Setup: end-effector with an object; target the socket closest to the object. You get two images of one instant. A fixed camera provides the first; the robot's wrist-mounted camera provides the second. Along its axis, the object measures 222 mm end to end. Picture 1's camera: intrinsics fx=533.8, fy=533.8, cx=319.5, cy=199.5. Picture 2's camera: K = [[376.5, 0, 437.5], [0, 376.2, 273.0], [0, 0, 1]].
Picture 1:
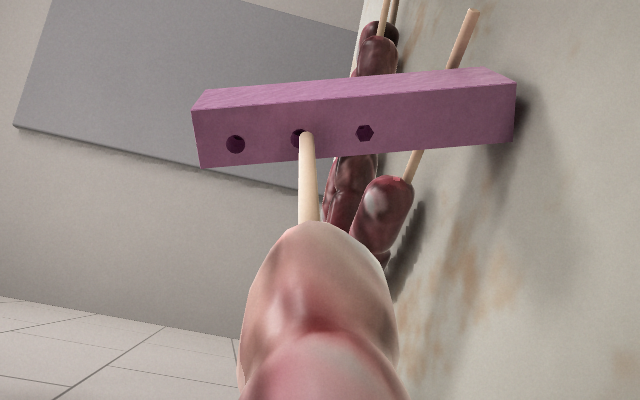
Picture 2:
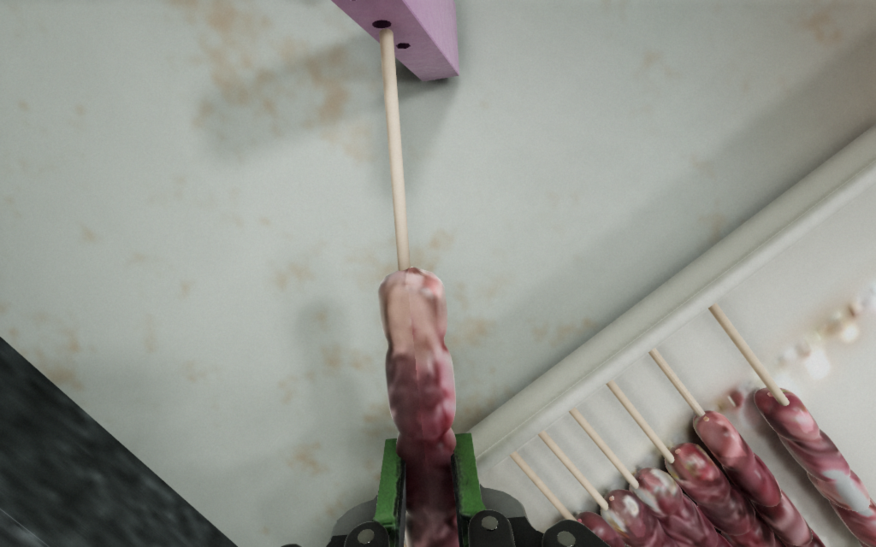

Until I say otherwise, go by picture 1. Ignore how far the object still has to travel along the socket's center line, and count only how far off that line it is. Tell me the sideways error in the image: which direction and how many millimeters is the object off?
Right, 1.8 mm
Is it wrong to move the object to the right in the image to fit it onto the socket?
Yes
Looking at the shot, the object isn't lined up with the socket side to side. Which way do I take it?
Left
